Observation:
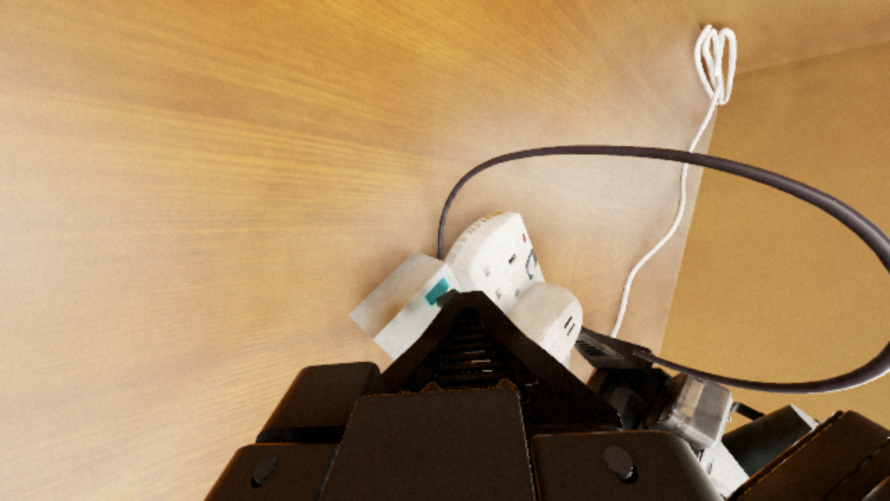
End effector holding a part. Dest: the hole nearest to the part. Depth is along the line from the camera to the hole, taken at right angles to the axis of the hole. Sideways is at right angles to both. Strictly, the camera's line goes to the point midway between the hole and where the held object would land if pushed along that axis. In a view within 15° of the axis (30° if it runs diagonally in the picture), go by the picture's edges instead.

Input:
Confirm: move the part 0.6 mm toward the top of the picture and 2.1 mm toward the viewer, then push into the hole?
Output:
Not yet. Tilt the part's tail end 6 degrees toward the top of the picture, pivoting on its leading end. Twist it 16 degrees anticlockwise, as seen from its tail end. Then make that move, and push it straight in.
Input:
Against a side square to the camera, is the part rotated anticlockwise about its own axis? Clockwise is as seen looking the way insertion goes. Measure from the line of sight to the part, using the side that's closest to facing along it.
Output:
no
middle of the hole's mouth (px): (437, 291)
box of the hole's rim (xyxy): [424, 276, 449, 306]
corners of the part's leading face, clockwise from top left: (435, 299), (453, 287), (455, 294), (437, 305)
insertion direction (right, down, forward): [-0.62, -0.19, 0.76]
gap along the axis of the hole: 4.9 mm
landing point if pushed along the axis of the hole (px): (439, 293)
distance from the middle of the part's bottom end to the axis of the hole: 2.2 mm
